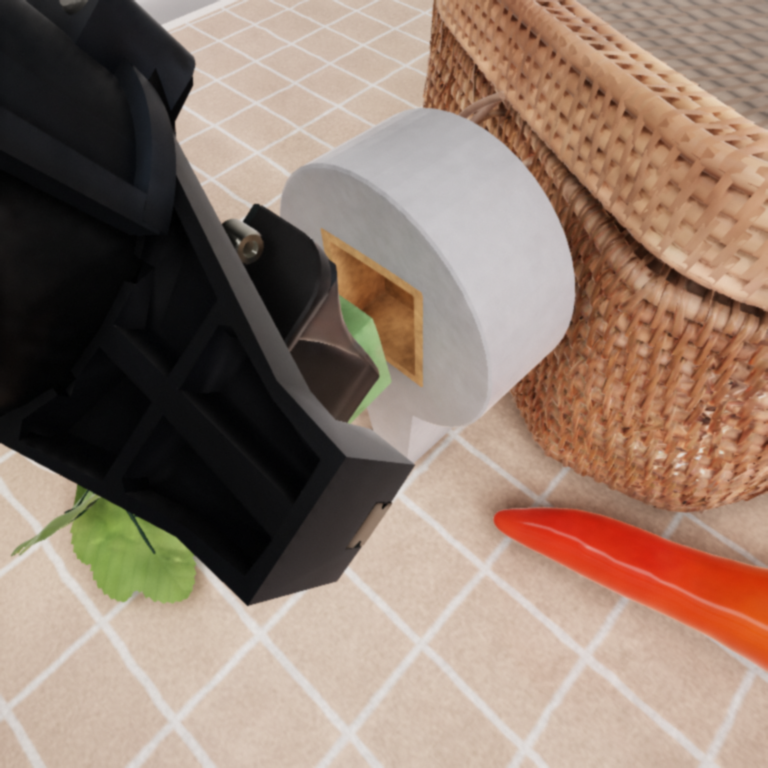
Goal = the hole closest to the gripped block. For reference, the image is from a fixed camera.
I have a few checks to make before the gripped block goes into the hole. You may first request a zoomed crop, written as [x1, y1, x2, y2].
[220, 190, 460, 430]
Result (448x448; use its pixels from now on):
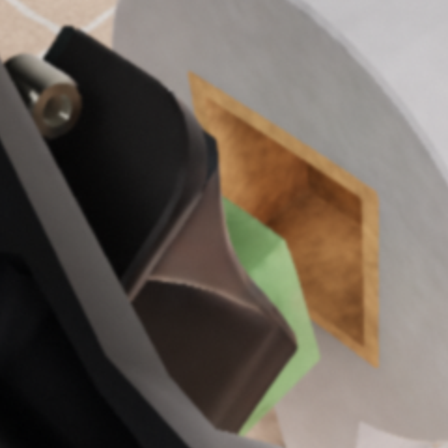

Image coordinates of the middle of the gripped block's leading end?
(235, 250)

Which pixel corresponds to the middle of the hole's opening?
(286, 225)

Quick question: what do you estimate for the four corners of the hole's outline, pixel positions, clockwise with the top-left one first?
(201, 92), (361, 197), (365, 349), (229, 247)

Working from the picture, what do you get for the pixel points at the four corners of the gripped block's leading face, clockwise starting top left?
(137, 135), (287, 237), (325, 356), (196, 259)

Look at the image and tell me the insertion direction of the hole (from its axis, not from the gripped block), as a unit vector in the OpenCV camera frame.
[0.72, -0.58, 0.38]

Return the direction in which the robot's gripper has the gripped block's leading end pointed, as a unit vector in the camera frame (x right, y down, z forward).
[0.68, -0.69, 0.25]

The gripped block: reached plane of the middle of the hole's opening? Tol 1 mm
No

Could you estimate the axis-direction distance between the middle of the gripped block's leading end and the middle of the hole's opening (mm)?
10.9

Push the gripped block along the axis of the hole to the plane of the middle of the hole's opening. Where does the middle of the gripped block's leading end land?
(283, 215)

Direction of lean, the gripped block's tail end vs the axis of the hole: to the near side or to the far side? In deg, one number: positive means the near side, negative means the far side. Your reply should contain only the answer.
-7

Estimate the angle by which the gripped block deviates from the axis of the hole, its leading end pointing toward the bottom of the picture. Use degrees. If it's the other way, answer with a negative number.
-7

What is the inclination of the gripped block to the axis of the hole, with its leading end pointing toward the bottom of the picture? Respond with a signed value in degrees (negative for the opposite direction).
-7

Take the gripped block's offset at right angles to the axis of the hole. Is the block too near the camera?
Yes

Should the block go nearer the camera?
No

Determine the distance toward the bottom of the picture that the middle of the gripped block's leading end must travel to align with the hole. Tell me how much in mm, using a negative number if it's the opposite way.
1.7

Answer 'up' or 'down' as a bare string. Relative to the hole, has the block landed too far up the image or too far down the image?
up

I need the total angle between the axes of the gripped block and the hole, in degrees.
10
